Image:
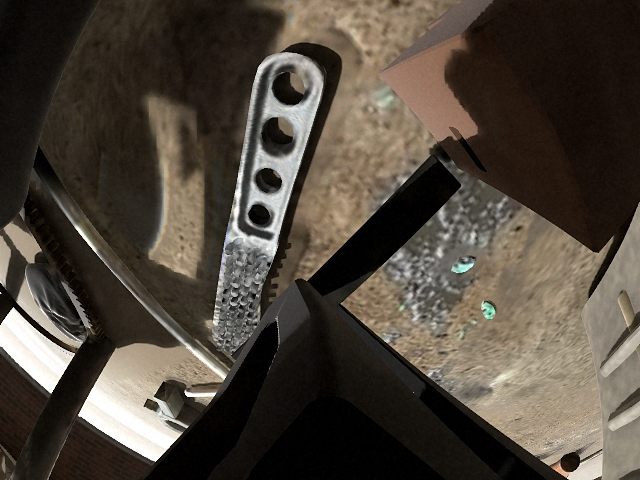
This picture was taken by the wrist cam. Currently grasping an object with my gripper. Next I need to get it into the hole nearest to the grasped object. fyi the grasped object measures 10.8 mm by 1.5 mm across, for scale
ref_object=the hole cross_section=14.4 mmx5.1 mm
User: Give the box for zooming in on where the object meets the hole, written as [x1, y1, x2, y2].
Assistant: [320, 80, 520, 280]
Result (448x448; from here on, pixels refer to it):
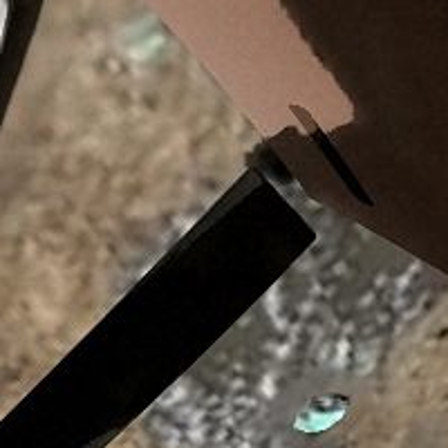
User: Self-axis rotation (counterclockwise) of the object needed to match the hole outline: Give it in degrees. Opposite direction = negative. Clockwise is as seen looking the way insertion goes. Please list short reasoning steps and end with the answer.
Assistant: Across its leading end, its midline runs from x=251, y=165 to x=317, y=236
Matched to the hole, that would run from x=255, y=165 to x=313, y=234
So it's rolled about 13° counterclockwise
Answer: -13
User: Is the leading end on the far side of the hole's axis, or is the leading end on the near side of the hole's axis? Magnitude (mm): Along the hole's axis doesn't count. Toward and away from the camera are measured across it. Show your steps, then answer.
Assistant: Leading end at x=285, y=200, hole at x=332, y=155
Gap along the axis ≈ 7.6 mm
Pushed straight in, it lands at x=333, y=156
Its miss has a component of 0.1 px to the near side
Scale that way ≈ 2.28 px/mm
Offset = 0.1 / 2.28 = 0.0 mm
Answer: 0.0 mm
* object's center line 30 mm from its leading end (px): x=96, y=391
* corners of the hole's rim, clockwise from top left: x=285, y=103, x=305, y=107, x=376, y=208, x=355, y=198
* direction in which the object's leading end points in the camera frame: [0.66, -0.69, -0.29]
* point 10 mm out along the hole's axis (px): x=269, y=214
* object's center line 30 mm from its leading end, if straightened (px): x=86, y=379
